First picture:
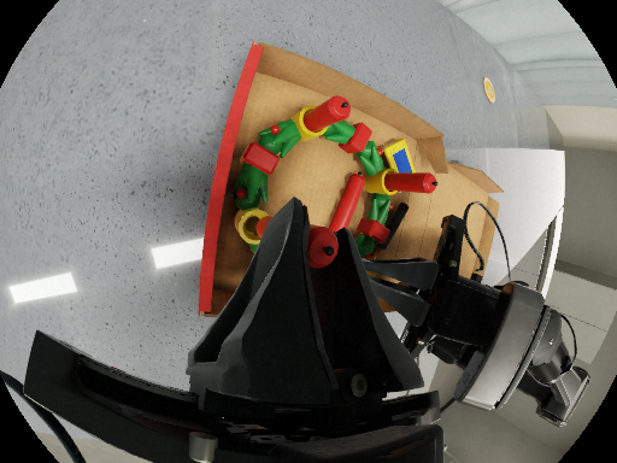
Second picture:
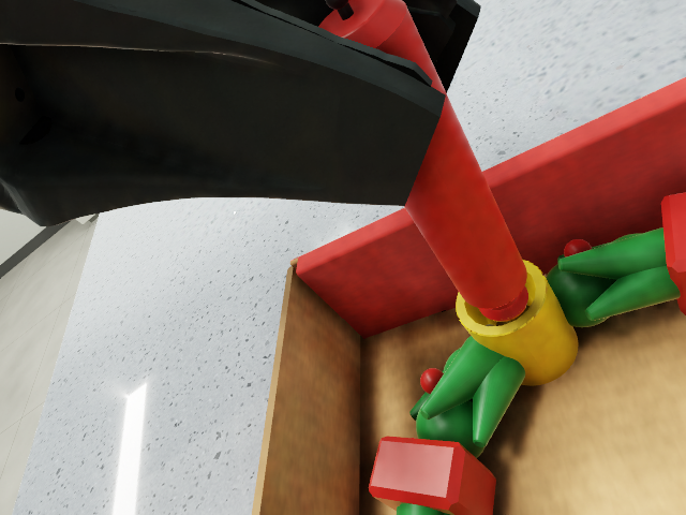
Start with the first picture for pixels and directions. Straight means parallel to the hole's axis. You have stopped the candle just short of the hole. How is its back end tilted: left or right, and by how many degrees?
Right, 3°
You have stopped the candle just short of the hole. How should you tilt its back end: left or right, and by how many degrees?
Left, 3°
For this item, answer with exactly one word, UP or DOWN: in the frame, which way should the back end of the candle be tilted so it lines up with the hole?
DOWN
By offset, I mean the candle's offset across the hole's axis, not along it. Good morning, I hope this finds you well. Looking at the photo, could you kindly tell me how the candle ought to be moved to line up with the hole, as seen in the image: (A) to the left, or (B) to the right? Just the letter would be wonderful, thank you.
A
